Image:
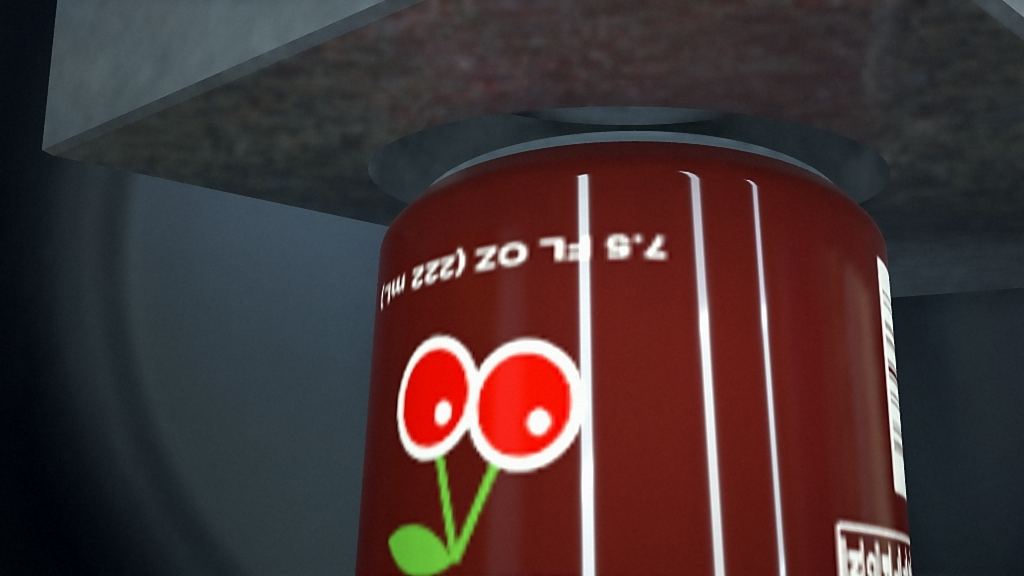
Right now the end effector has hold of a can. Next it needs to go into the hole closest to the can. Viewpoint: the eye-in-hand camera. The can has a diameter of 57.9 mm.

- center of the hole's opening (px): (622, 186)
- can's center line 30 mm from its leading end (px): (626, 474)
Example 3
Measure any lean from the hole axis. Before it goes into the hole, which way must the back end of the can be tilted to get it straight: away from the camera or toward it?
The back end must be tilted 9.6° away from the camera.
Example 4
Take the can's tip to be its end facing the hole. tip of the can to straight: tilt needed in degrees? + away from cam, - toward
-9.6°
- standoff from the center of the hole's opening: 4 mm
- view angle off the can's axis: 68.4°
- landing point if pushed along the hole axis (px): (627, 186)
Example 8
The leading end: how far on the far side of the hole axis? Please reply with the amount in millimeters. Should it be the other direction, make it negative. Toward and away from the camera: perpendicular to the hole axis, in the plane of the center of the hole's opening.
0
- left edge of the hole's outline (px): (375, 183)
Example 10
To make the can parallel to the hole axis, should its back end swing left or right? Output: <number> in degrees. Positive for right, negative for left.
-1.0
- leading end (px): (626, 222)
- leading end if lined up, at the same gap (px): (621, 222)
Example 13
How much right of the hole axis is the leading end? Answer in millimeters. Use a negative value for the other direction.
1
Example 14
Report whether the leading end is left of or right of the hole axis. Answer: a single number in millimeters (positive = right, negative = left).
1
